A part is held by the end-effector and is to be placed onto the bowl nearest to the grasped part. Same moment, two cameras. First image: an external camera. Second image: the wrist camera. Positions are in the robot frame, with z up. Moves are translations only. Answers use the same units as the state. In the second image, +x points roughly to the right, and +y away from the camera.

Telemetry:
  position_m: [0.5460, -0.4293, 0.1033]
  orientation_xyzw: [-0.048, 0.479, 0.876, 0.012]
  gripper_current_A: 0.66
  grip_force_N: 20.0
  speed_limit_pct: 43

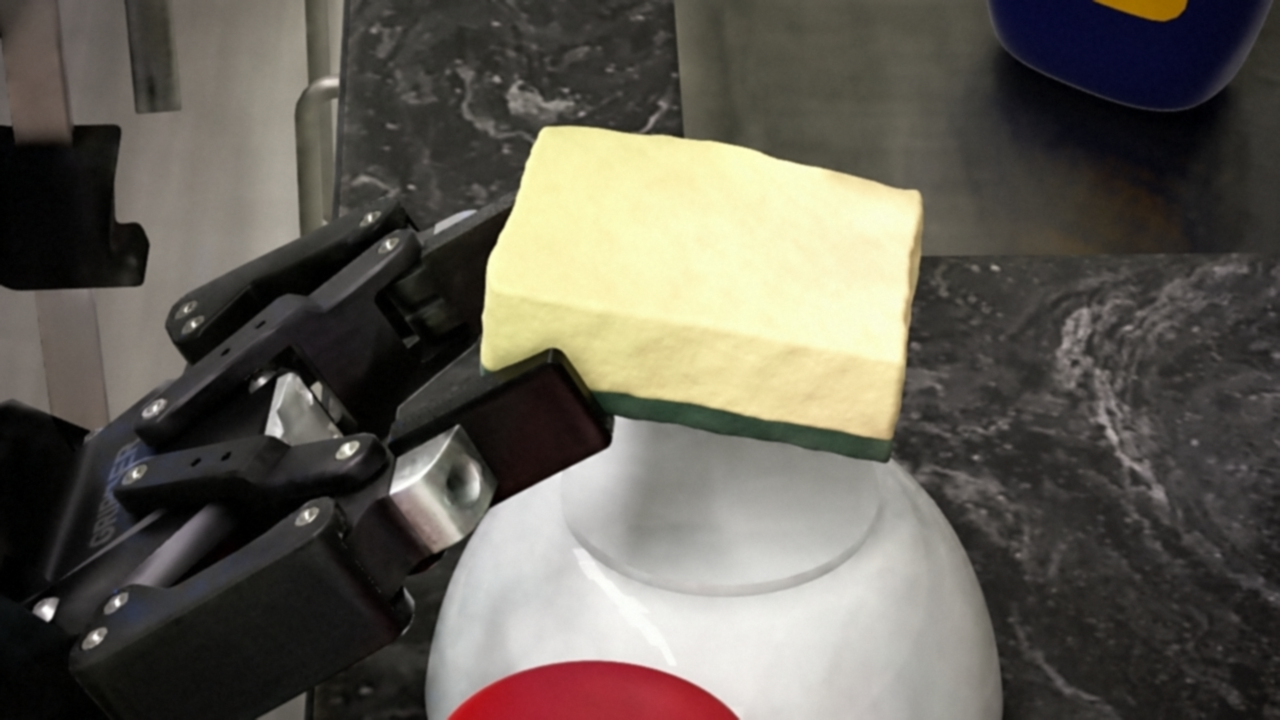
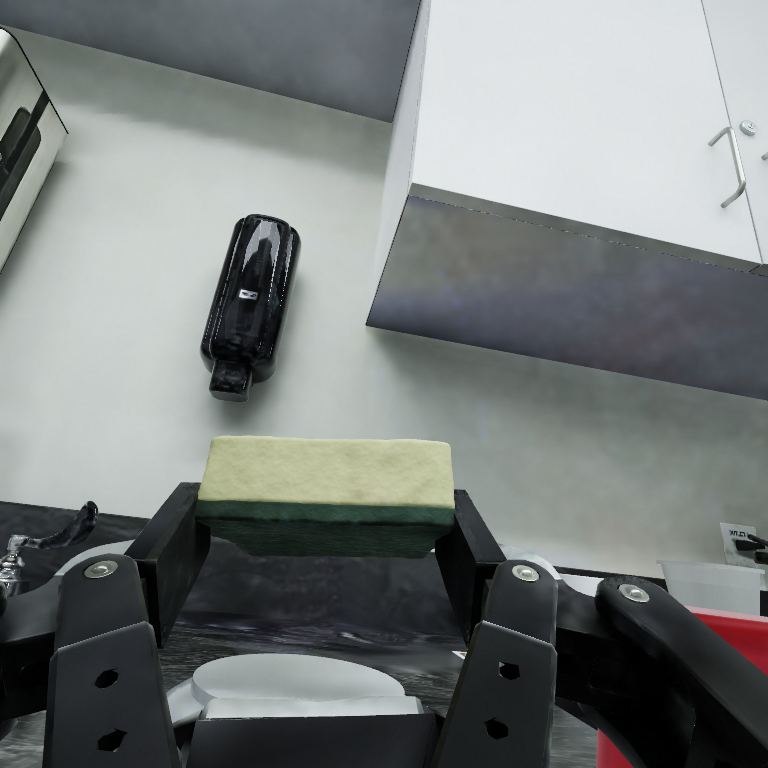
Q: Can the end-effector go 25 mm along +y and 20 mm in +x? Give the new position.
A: [0.5660, -0.4043, 0.1033]
